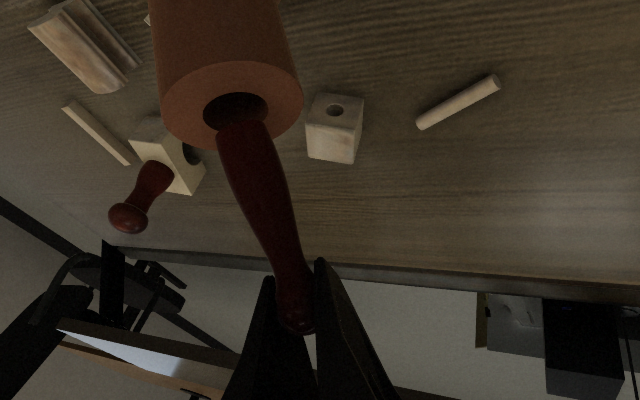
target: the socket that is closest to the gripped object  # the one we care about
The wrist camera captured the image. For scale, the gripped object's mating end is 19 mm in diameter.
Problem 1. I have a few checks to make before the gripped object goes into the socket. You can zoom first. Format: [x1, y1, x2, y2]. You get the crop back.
[100, 40, 400, 340]
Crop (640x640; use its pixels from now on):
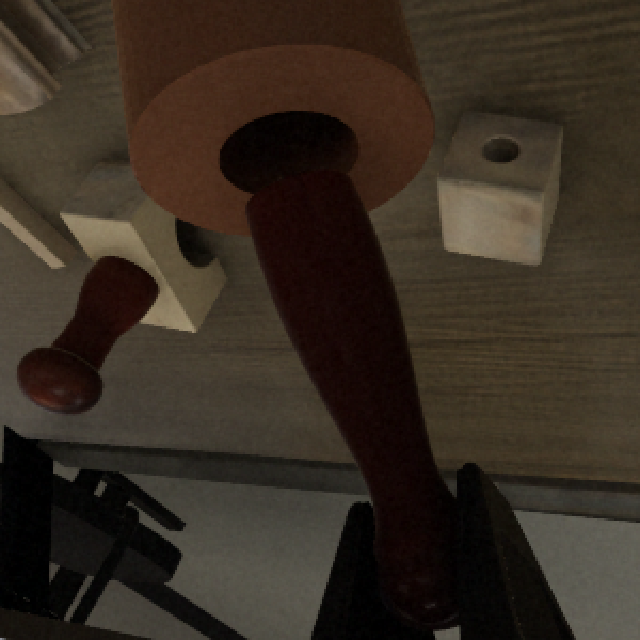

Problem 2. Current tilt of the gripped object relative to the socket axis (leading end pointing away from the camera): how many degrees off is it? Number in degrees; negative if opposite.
-13

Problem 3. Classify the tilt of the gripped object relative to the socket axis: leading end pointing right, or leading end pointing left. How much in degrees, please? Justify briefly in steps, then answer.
Leading end at (298, 193)
50 mm back along its center line: (403, 489)
If it were straight, that would be at (359, 493)
The difference has a component of 45.7 px right
At about 6.94 px/mm, that's 45.7 / 6.94 = 6.6 mm
Its rear end leans asin(6.6 / 50) = 8° that way, so its leading end points left
Answer: Left, 8°
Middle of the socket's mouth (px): (290, 157)
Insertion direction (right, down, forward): [-0.25, -0.90, 0.37]
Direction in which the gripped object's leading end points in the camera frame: [-0.35, -0.93, 0.13]
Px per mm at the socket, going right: 6.2
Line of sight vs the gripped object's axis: 69°
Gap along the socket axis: 6.8 mm
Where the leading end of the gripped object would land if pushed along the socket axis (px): (290, 158)
